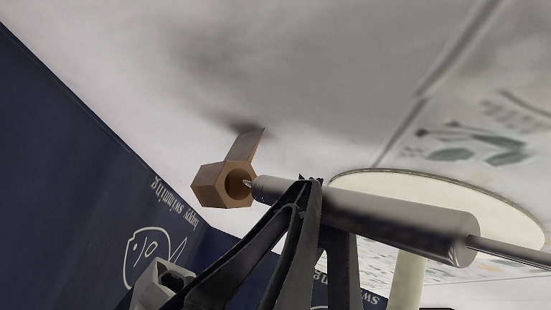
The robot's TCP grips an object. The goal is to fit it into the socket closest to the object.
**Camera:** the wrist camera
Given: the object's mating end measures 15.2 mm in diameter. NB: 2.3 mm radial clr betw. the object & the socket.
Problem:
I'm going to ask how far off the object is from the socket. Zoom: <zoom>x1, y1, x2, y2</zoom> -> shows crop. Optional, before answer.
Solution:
<zoom>190, 140, 300, 250</zoom>
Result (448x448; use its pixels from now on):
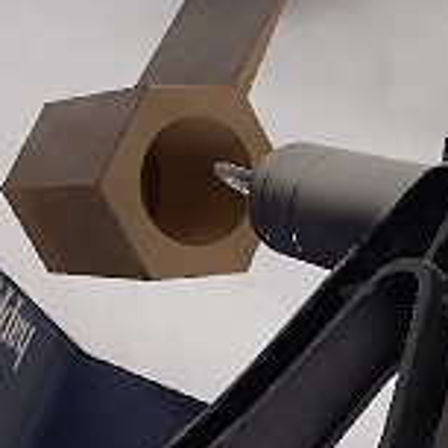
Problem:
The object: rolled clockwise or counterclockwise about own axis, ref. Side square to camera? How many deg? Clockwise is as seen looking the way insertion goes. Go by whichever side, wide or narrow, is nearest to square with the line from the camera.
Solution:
15.5° clockwise
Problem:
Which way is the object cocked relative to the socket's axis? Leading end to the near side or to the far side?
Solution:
far side
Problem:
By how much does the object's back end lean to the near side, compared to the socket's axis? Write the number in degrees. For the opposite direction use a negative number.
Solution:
3.0
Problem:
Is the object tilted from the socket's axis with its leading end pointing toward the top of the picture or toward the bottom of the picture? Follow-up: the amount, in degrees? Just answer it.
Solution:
8.0° up
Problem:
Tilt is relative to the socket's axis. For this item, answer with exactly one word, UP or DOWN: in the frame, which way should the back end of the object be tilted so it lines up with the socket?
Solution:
UP
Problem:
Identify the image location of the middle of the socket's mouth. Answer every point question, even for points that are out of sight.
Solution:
(198, 180)
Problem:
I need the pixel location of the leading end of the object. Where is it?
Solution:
(233, 182)
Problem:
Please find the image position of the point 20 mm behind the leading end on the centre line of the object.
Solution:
(306, 200)
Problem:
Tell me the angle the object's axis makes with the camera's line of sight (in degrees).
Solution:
29.5
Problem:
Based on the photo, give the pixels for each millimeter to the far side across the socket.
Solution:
5.8
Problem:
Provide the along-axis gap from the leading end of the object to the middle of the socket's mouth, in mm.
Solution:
10.1
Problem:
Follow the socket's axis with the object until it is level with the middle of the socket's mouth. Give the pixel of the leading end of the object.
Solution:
(198, 183)
